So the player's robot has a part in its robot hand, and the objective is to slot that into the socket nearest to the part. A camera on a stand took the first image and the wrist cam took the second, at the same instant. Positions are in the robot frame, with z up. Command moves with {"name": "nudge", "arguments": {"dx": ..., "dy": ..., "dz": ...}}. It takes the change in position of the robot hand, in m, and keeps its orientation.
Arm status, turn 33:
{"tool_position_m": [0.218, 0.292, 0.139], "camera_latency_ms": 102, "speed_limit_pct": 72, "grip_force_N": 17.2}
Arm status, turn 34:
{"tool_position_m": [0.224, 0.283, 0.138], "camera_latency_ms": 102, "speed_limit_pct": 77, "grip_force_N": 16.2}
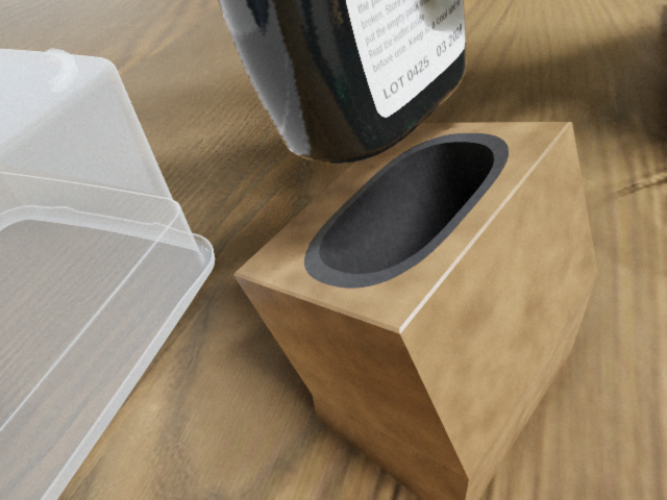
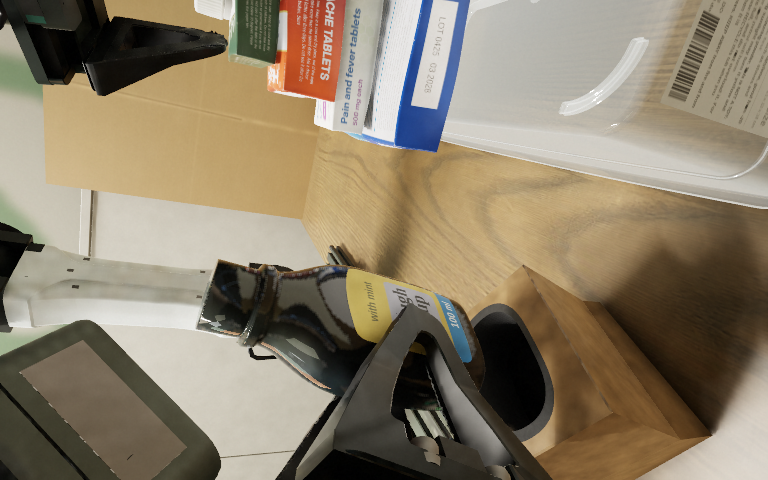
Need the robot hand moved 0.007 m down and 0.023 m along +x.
{"name": "nudge", "arguments": {"dx": 0.023, "dy": 0.000, "dz": -0.007}}
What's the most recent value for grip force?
16.2 N
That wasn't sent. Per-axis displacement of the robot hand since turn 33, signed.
[0.006, -0.009, -0.001]
